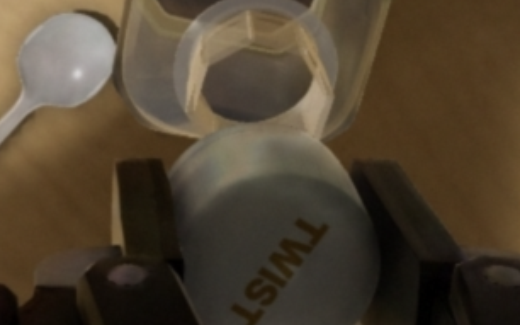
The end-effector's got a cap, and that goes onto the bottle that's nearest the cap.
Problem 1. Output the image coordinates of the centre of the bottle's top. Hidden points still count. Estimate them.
(259, 105)
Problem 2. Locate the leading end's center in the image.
(253, 216)
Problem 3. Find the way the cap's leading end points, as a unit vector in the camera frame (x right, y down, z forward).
[0.00, -0.27, 0.96]
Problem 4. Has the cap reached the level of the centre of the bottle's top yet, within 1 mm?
No
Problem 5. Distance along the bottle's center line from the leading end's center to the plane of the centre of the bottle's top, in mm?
27.8 mm
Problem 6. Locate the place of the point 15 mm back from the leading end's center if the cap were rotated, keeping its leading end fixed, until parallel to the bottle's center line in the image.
(257, 260)
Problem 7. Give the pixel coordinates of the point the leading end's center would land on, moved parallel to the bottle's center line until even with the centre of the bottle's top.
(246, 150)
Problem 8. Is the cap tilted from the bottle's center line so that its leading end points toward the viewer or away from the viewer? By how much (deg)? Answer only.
3.5 degrees away
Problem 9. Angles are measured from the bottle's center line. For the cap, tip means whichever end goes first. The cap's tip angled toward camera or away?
away
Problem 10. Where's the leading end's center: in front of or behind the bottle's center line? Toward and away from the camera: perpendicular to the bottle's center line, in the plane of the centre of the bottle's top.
Behind
